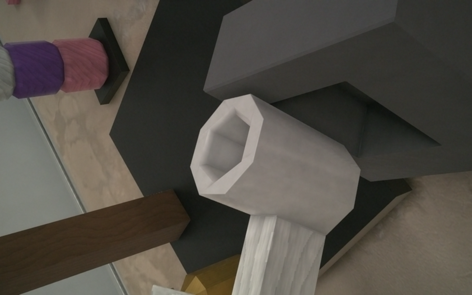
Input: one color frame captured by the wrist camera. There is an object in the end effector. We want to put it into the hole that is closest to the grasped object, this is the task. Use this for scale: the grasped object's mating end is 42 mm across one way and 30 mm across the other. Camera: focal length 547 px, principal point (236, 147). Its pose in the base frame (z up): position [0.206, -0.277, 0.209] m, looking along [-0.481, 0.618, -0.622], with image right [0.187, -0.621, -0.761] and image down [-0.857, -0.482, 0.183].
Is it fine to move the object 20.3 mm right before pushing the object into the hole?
No. Swing the object's back end 3.3° towards the camera, pivoting on its leading end. Then make that move, and slide it straight in.
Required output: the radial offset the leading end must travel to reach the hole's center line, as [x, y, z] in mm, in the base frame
[2.4, -16.1, -12.1]
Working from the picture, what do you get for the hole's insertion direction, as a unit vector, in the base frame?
[0.67, 0.51, -0.54]
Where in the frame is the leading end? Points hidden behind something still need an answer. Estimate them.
(286, 123)
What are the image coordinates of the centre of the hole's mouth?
(352, 125)
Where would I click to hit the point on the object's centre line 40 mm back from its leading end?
(257, 248)
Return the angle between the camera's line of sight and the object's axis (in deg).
70.5°
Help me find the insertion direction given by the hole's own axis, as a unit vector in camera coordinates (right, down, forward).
[0.23, -0.92, 0.33]
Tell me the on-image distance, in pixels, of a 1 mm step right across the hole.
3.3
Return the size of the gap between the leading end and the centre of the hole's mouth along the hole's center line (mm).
3.2 mm
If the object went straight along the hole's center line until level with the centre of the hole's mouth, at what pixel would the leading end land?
(288, 114)
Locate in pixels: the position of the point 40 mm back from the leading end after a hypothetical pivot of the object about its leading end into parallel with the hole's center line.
(259, 247)
